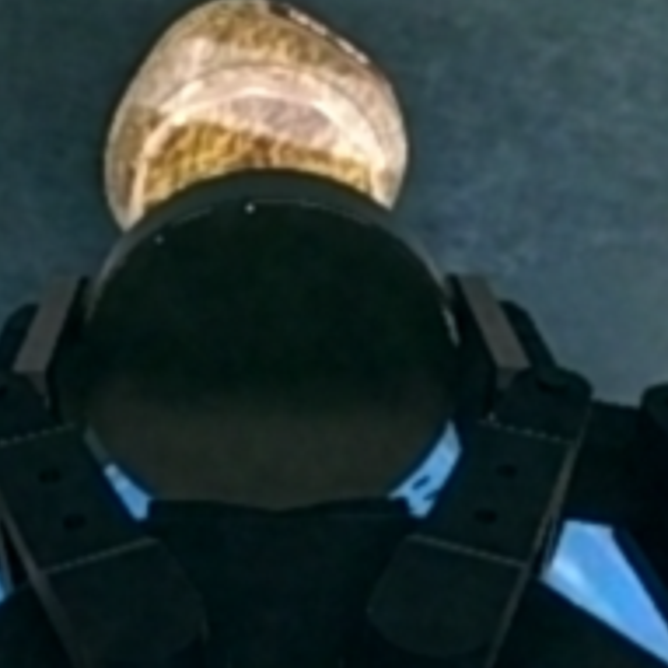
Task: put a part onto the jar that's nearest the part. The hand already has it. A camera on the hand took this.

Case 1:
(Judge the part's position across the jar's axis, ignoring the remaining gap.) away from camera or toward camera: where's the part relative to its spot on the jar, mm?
away from camera, 8 mm

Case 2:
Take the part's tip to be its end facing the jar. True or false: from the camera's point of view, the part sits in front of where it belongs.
False
